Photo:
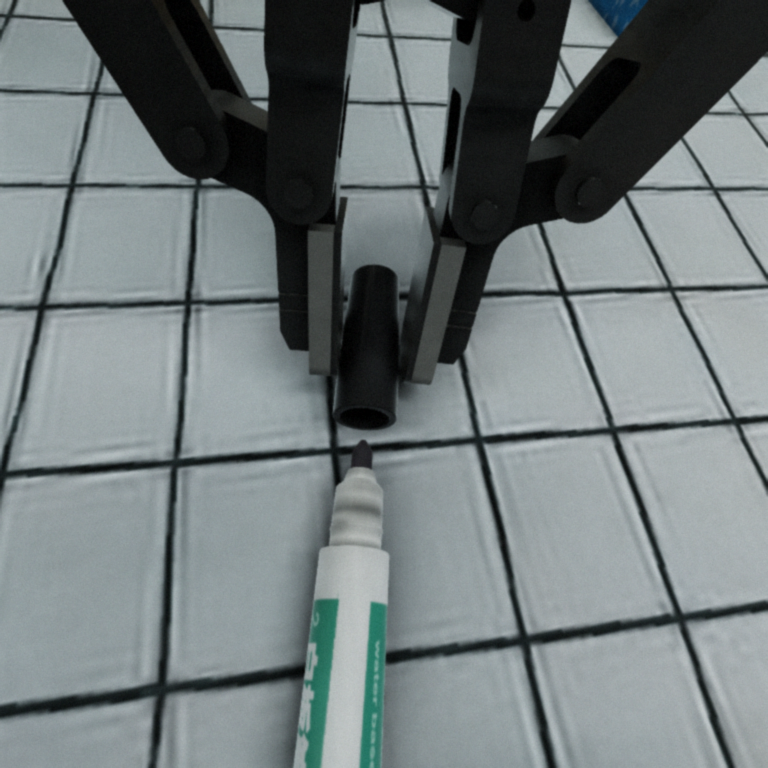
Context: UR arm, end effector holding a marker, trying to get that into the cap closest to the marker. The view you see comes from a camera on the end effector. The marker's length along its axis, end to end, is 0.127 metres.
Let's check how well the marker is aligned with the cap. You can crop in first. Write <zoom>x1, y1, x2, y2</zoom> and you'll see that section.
<zoom>240, 370, 440, 570</zoom>
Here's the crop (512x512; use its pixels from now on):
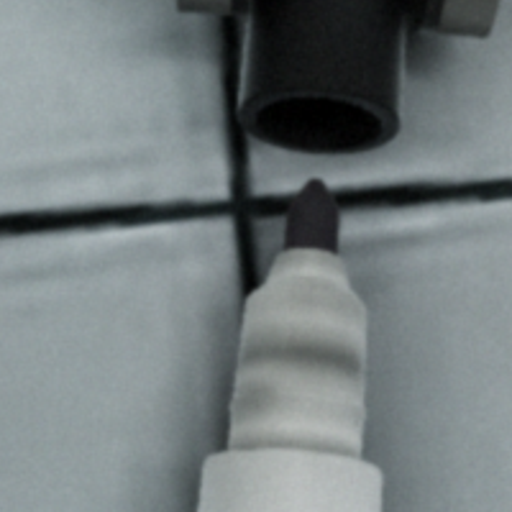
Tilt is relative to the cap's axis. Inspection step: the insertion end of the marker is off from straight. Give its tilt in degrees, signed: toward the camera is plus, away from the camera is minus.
-2.6°
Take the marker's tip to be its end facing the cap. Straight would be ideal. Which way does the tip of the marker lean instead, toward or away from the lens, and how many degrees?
Away from the lens, 2.6°
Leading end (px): [316, 180]
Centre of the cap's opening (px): [318, 124]
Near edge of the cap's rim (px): [320, 97]
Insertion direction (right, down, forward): [0.05, -0.88, 0.47]
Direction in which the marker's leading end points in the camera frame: [0.05, -0.86, 0.51]
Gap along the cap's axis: 5.5 mm
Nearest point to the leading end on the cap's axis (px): [314, 178]
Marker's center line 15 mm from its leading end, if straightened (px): [304, 339]
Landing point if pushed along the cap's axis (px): [320, 125]
